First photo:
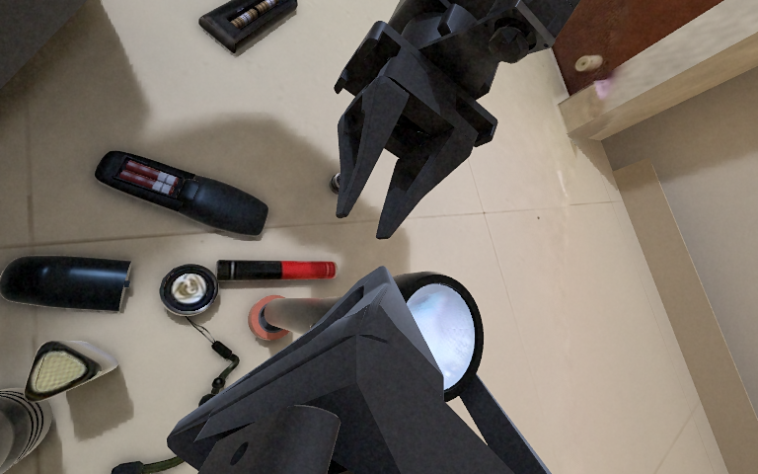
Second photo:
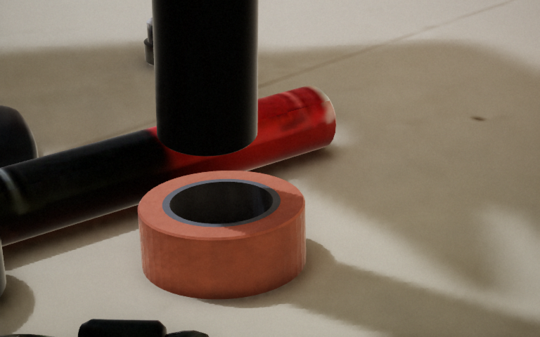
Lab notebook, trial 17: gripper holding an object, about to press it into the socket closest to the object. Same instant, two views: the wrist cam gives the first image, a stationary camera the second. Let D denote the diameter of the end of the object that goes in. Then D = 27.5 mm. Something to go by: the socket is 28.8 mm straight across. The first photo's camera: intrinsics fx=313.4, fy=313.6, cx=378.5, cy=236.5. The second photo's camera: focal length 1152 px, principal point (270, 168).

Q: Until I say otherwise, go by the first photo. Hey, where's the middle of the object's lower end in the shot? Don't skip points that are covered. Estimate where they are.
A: (278, 312)

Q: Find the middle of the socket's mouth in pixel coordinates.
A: (274, 316)

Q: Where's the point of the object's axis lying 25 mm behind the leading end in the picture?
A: (284, 312)

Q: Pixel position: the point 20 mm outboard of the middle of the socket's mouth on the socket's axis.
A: (279, 315)

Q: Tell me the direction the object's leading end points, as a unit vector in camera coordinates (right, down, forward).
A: [-0.51, 0.17, 0.85]

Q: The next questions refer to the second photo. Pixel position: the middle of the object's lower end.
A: (207, 133)

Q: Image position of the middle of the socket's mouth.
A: (221, 201)

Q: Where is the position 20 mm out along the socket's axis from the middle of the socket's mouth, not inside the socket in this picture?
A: (218, 134)

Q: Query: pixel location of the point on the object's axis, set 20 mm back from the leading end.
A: (206, 66)

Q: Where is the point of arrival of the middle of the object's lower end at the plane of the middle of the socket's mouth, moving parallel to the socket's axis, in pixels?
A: (210, 198)

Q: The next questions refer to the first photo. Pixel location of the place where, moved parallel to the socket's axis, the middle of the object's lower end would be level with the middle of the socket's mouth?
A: (273, 313)

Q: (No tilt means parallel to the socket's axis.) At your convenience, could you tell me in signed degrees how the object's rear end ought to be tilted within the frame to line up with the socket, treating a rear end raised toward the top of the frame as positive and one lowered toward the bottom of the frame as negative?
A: +6.4°

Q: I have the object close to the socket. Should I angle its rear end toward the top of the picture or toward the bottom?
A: Top

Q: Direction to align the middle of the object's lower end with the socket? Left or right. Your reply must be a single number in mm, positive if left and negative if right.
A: -1.5

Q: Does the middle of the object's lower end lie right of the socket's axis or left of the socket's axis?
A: left

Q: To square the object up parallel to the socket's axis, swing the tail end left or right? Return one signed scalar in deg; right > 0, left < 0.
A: +1.0

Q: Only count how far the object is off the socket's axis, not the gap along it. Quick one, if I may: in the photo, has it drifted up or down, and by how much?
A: Up, 3.6 mm

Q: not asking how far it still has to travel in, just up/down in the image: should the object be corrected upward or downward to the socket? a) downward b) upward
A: a
